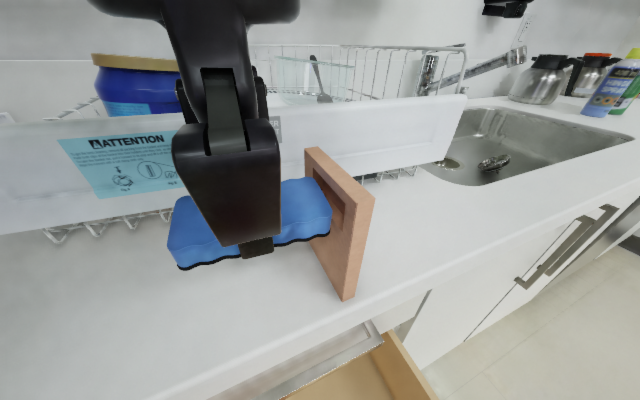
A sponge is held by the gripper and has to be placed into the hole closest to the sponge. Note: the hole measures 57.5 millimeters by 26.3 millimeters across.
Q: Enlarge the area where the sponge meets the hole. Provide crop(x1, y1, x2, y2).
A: crop(90, 70, 400, 380)
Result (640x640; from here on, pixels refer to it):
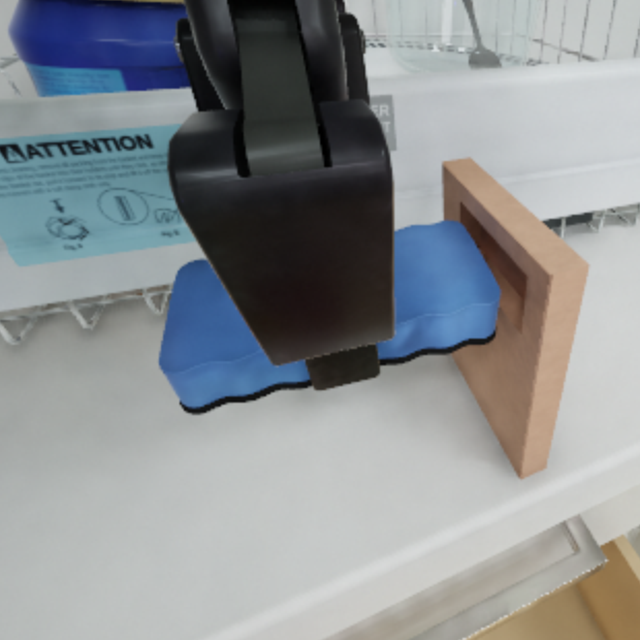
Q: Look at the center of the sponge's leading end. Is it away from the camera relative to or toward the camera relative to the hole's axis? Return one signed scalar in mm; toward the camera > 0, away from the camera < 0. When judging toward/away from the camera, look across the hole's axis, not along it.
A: -5.9
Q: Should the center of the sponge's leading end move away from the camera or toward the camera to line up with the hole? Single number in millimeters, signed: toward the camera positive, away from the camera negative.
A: +5.9
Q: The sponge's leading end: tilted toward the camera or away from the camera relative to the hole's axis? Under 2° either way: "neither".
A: toward
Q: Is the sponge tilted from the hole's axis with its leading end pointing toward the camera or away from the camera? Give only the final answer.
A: toward
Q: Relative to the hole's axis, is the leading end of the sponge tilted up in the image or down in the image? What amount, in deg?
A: down, 3°
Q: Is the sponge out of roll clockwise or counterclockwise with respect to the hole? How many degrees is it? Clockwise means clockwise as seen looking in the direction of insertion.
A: clockwise, 5°
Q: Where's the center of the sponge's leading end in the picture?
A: (480, 274)
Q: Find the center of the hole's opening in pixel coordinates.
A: (488, 262)
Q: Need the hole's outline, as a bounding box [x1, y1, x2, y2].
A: [459, 199, 528, 334]
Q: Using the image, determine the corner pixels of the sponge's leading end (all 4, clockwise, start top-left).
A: (462, 220), (504, 293), (499, 334), (460, 259)
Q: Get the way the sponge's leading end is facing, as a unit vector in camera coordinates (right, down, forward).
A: [0.94, -0.18, 0.29]
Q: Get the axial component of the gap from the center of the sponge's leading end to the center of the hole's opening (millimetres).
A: 2.2 mm
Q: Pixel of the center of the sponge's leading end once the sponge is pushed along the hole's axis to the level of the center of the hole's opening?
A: (485, 273)
